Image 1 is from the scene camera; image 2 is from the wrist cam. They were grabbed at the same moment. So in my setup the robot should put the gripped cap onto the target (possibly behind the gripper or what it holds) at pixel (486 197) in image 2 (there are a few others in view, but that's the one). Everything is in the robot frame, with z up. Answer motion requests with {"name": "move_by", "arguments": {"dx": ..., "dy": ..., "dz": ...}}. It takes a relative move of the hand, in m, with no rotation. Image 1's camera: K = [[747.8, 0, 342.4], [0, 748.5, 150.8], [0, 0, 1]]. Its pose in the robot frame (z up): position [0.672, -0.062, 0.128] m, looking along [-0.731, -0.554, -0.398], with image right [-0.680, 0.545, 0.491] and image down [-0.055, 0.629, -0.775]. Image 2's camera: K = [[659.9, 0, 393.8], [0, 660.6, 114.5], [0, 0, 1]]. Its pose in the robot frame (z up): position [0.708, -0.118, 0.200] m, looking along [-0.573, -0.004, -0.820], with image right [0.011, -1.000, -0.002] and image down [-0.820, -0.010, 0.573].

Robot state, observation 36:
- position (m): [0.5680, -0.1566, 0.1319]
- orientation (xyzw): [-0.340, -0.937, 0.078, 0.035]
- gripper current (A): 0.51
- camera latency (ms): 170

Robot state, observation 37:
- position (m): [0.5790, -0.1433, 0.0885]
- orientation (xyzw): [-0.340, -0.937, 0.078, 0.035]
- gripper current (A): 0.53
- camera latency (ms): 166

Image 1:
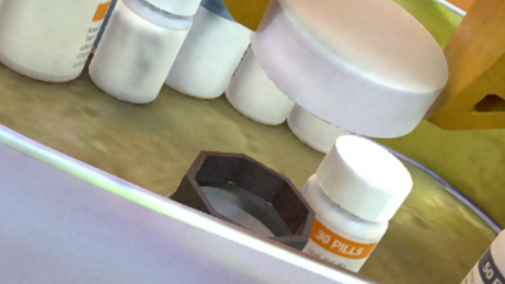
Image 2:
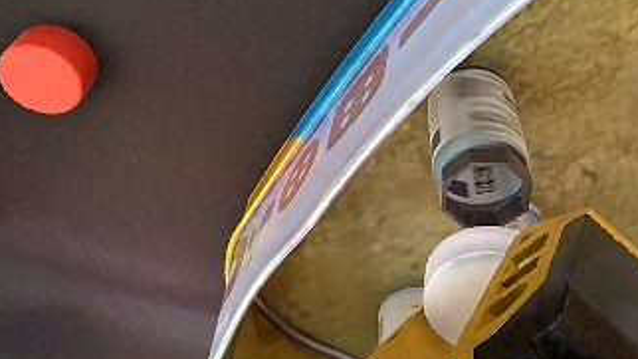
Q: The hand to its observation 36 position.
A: {"name": "move_by", "arguments": {"dx": -0.0110, "dy": -0.0133, "dz": 0.0434}}
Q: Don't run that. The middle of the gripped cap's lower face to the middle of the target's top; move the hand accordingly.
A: {"name": "move_by", "arguments": {"dx": 0.0002, "dy": -0.0022, "dz": -0.0299}}
